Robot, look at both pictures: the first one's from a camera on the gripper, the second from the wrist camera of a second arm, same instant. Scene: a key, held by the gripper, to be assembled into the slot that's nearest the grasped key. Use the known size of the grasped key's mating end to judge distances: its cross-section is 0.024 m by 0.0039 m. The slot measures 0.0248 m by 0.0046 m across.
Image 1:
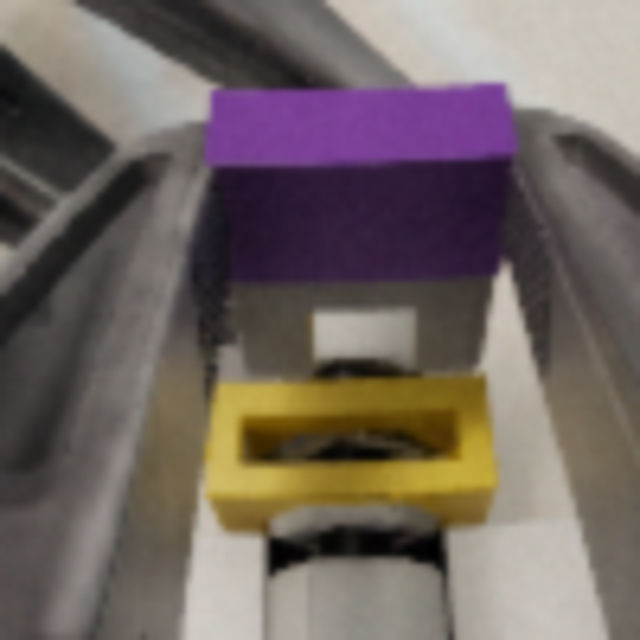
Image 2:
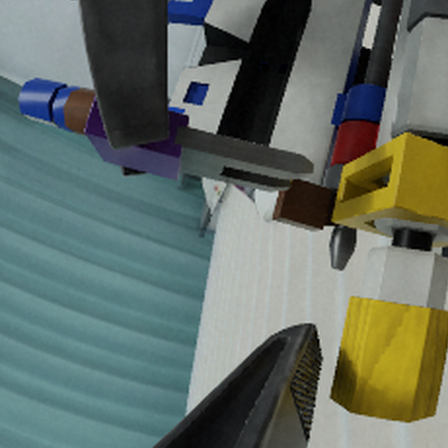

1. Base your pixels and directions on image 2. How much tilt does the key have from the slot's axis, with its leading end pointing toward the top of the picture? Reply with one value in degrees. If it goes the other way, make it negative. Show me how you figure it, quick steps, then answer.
Leading end at (299, 178)
30 mm back along its center line: (157, 145)
If it were straight, that would be at (161, 130)
The difference has a component of 15.1 px toward the bottom of the picture
At about 5.0 px/mm, that's 15.1 / 5.0 = 3.0 mm
Its rear end leans asin(3.0 / 30) = 6° that way, so its leading end points toward the top of the picture
=> 6
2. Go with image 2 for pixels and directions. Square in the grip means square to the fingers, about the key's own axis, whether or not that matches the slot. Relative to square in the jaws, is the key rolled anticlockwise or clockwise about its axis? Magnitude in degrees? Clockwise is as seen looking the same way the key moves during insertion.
1° clockwise
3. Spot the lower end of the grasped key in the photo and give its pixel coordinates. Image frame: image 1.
(362, 371)
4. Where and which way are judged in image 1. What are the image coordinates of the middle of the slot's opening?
(349, 439)
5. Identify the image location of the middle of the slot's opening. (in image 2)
(364, 181)
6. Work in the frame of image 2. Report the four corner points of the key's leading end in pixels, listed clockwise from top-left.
(286, 181), (316, 161), (314, 175), (285, 192)
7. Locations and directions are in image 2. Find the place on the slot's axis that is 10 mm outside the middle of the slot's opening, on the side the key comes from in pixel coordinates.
(321, 167)
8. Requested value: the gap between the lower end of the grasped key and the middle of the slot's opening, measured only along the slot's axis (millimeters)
13.8
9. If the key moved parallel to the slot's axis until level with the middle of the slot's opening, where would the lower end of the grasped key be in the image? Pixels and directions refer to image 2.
(358, 196)
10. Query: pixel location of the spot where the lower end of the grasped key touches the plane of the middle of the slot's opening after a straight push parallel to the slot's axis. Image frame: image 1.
(364, 413)
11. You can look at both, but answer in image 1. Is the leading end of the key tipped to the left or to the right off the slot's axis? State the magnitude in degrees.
1° left
